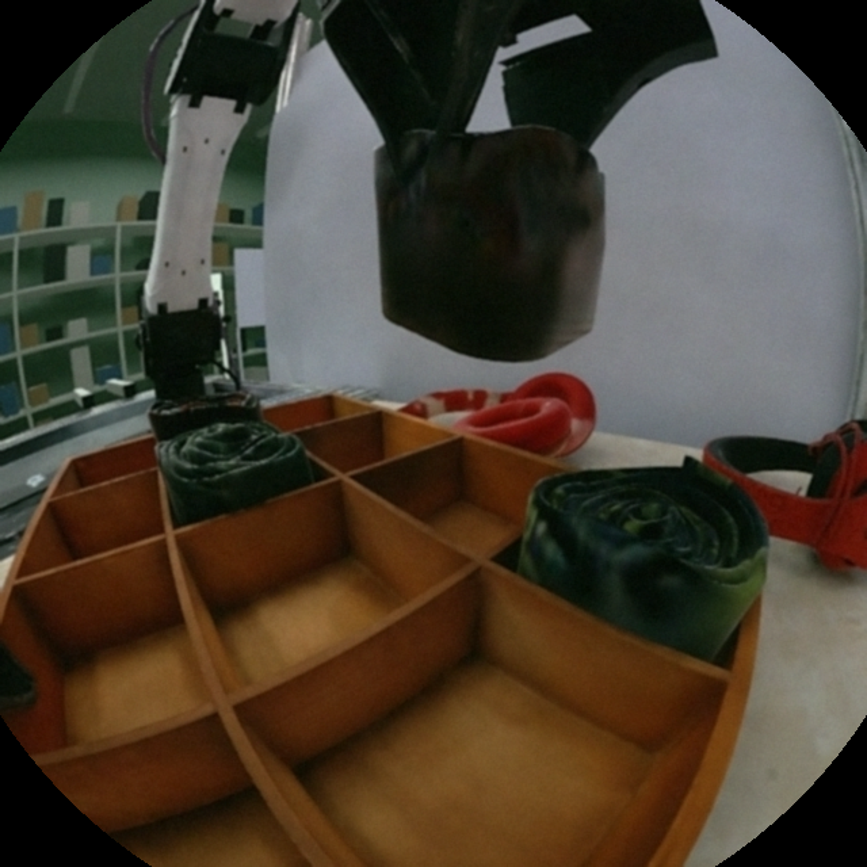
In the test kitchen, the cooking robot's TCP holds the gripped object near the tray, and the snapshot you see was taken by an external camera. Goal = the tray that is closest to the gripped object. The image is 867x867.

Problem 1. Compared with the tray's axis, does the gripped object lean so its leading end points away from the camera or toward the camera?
Away
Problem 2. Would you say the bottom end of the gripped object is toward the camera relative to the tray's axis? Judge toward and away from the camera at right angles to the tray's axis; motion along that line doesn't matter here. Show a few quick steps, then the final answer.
Leading end at (488, 311), tray at (469, 478)
Gap along the axis ≈ 74.4 mm
Pushed straight in, it lands at (483, 470)
Its miss has a component of 7.8 px away from the camera
Scale that way ≈ 0.92 px/mm
Offset = 7.8 / 0.92 = 8.5 mm
So: No
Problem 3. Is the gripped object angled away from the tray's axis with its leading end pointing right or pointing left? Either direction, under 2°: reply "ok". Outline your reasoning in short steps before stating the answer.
Leading end at (488, 311)
50 mm back along its center line: (497, 195)
If it were straight, that would be at (487, 200)
The difference has a component of 9.0 px right
At about 2.46 px/mm, that's 9.0 / 2.46 = 3.7 mm
Its back end leans asin(3.7 / 50) = 4° that way, so its leading end points left
So: Left
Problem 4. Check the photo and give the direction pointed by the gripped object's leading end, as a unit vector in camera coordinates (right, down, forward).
[-0.02, 0.77, 0.64]
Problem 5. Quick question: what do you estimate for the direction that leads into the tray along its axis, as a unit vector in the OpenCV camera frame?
[0.01, 0.94, 0.33]
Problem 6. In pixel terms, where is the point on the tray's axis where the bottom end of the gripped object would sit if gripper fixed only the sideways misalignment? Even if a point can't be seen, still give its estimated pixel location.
(472, 310)
